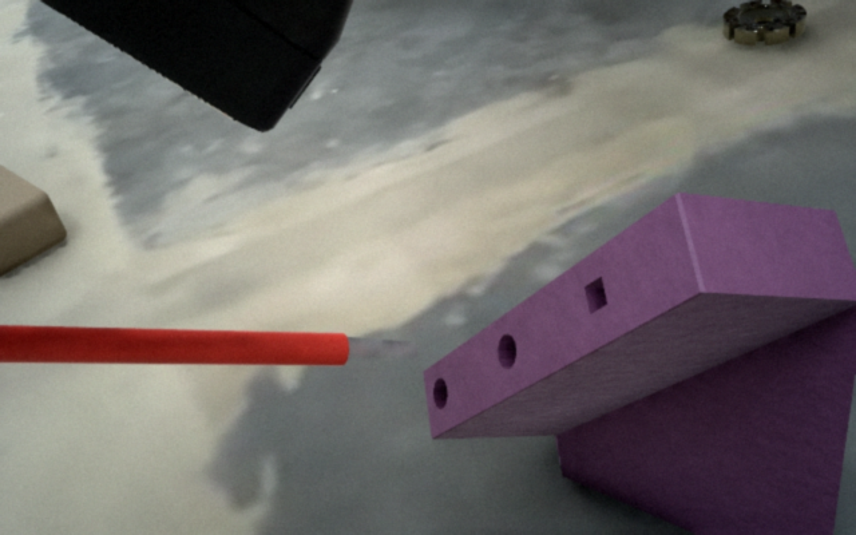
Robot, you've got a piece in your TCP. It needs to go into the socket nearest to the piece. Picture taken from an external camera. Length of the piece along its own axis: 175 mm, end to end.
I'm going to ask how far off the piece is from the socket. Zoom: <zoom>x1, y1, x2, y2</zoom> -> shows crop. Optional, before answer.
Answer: <zoom>250, 175, 610, 535</zoom>
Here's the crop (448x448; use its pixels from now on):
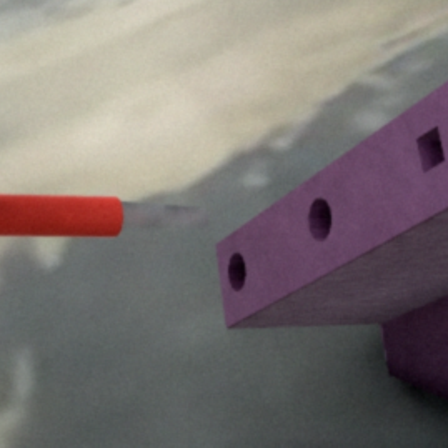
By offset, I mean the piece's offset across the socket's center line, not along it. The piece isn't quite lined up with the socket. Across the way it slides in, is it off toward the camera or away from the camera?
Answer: toward
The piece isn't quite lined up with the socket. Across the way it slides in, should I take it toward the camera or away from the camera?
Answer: away
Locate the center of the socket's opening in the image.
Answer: (319, 219)
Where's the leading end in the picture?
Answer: (204, 218)
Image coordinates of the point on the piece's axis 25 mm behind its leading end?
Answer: (44, 215)
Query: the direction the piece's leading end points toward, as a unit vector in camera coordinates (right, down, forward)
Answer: [0.91, 0.05, 0.42]
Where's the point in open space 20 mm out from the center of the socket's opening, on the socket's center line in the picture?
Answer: (208, 218)
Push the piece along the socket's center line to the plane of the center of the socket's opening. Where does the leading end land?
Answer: (325, 220)
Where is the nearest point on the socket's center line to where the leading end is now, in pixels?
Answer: (199, 217)
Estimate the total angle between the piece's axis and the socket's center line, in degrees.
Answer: 1°
